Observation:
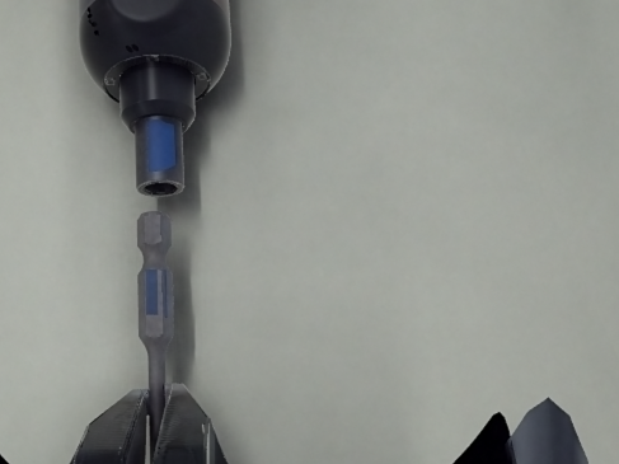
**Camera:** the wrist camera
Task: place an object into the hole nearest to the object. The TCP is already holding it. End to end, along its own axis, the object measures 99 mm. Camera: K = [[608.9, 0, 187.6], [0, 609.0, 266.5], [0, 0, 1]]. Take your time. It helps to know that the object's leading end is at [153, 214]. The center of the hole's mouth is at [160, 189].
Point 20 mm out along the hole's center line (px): [163, 280]
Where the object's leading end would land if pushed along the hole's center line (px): [152, 186]
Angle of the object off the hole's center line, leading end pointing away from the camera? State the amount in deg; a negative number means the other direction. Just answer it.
-1
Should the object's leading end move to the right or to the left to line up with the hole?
Right
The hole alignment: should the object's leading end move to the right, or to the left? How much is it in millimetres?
Right, 1.6 mm
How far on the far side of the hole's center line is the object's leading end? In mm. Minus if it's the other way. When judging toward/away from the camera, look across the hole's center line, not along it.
-1.8
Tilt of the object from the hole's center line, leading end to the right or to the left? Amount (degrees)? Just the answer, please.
Right, 1 deg
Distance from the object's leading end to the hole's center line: 2.4 mm
